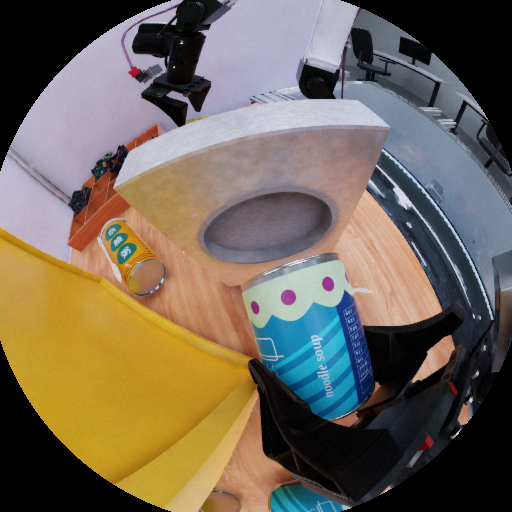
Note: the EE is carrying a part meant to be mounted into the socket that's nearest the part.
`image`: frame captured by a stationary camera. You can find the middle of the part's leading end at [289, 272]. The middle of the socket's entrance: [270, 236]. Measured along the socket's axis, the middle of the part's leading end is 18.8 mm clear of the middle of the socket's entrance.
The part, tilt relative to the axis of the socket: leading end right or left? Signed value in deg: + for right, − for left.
-4
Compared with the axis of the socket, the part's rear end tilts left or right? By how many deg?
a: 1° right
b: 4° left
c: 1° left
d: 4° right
d
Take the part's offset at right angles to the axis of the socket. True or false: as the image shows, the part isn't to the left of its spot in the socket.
True
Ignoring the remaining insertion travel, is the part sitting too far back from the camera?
Yes.
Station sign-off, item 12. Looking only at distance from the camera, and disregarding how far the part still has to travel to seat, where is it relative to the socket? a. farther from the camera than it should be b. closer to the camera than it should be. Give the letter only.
a
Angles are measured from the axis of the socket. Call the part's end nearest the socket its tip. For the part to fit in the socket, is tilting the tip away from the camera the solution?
Yes
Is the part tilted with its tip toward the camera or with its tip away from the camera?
It's tilted 7° with its tip toward the camera.
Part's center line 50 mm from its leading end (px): [307, 330]
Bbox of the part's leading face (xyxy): [240, 251, 338, 287]
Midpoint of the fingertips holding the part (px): [304, 339]
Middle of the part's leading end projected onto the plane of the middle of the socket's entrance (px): [284, 251]
